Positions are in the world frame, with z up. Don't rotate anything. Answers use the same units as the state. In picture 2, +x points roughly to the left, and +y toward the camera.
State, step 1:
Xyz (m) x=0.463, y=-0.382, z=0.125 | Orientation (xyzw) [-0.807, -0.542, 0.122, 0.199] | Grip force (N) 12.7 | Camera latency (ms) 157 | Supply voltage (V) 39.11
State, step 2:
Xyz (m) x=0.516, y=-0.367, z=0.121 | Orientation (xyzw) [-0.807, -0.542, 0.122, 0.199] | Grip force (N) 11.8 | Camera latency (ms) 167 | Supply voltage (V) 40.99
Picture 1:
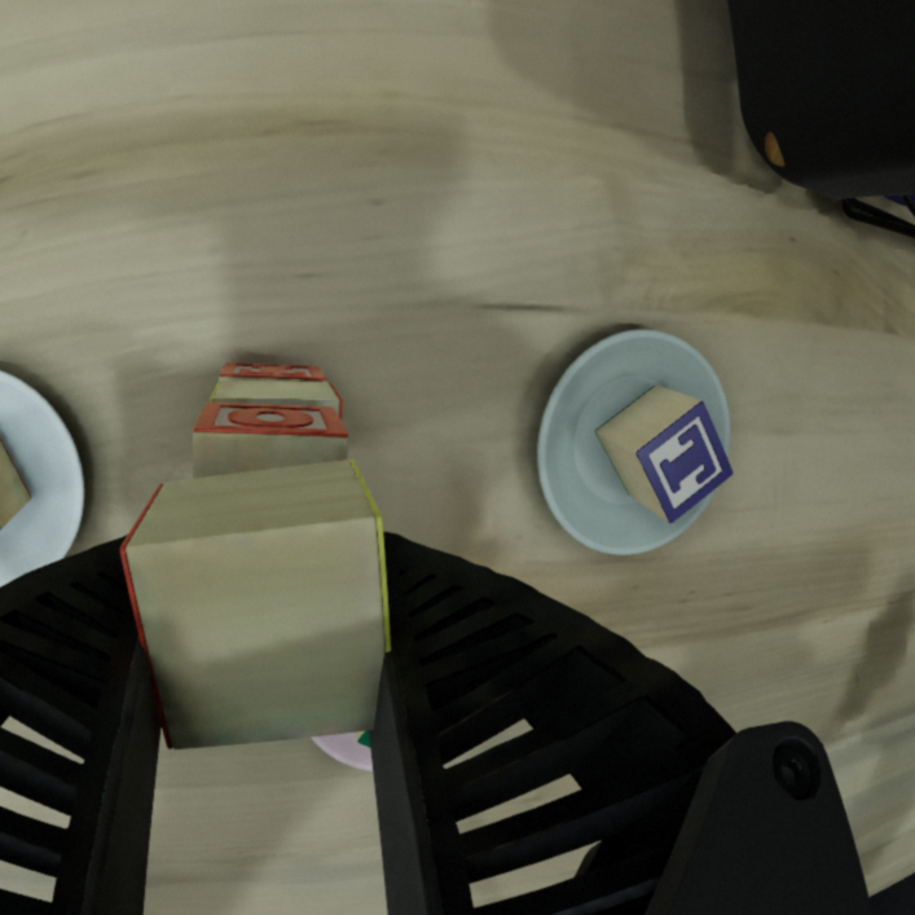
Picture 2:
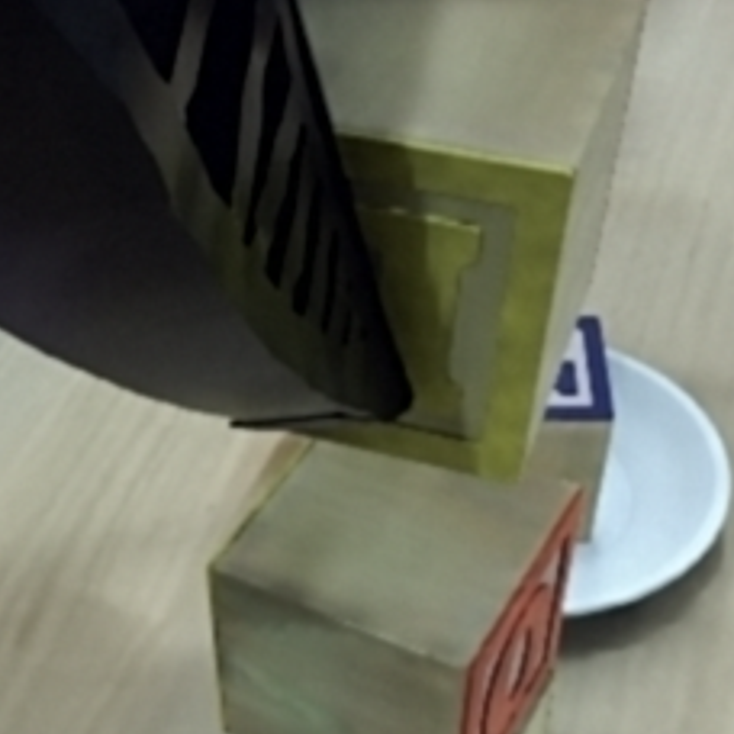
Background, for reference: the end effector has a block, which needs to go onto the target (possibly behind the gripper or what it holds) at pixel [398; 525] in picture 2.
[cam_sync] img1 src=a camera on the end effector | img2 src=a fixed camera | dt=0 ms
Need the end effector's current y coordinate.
-0.367 m
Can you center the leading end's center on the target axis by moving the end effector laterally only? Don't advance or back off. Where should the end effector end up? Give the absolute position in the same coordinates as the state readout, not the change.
x=0.515, y=-0.367, z=0.121
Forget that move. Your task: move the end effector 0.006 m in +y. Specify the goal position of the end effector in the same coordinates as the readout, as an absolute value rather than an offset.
x=0.516, y=-0.361, z=0.121
